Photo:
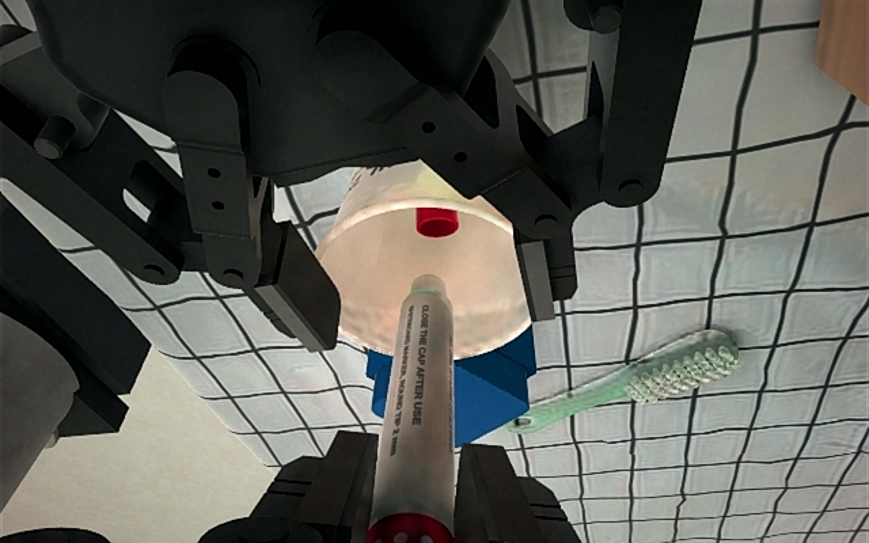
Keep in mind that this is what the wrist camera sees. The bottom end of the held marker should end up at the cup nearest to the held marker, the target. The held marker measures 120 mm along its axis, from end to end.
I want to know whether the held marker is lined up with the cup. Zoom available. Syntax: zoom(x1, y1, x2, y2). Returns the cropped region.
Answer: zoom(200, 100, 610, 510)
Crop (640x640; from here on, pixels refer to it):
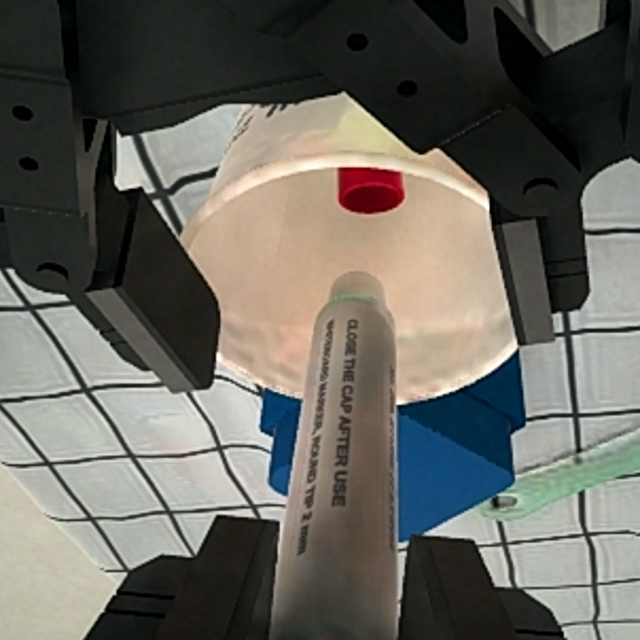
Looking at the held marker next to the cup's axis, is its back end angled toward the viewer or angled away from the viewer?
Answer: Toward
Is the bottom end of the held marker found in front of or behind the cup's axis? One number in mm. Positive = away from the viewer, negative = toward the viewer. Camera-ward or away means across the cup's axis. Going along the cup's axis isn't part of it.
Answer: -4.7
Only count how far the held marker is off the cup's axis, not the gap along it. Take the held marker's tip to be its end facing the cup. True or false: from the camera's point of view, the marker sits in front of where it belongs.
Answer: True
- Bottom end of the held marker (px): (357, 295)
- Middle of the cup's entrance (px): (356, 299)
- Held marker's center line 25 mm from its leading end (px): (352, 360)
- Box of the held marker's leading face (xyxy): [329, 269, 386, 320]
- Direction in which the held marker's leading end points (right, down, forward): [0.03, -0.43, 0.90]
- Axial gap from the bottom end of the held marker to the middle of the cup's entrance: 3.1 mm
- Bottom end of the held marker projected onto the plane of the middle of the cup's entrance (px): (358, 283)
